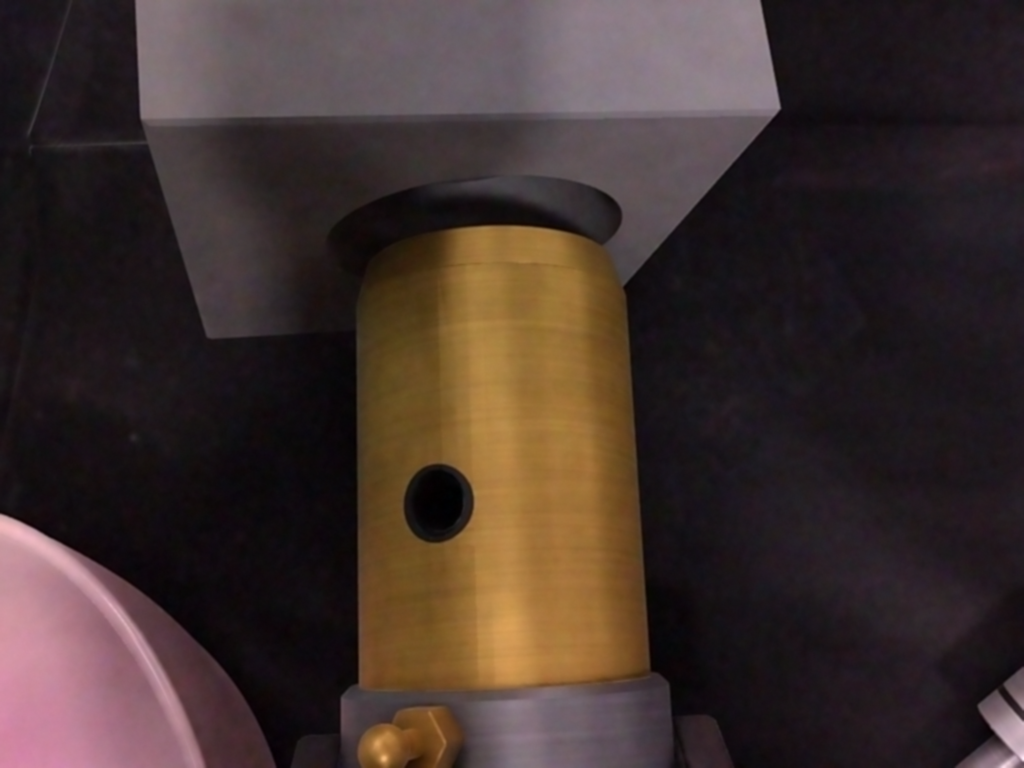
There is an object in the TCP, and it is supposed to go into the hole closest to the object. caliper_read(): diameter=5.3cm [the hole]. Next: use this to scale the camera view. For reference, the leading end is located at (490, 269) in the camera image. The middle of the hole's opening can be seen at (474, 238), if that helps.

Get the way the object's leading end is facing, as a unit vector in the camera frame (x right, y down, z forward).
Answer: [-0.04, -0.98, 0.22]

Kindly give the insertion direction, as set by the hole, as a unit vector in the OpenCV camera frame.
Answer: [-0.12, -0.97, 0.22]

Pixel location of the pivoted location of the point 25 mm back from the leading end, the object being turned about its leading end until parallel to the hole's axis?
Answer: (505, 398)

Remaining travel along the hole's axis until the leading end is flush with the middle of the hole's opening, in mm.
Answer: 2.5 mm

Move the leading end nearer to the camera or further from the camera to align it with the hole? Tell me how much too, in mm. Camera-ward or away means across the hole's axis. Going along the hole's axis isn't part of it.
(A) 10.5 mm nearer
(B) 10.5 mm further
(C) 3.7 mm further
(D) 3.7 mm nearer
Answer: A

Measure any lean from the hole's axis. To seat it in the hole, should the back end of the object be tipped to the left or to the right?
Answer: right

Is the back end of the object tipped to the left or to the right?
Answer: left
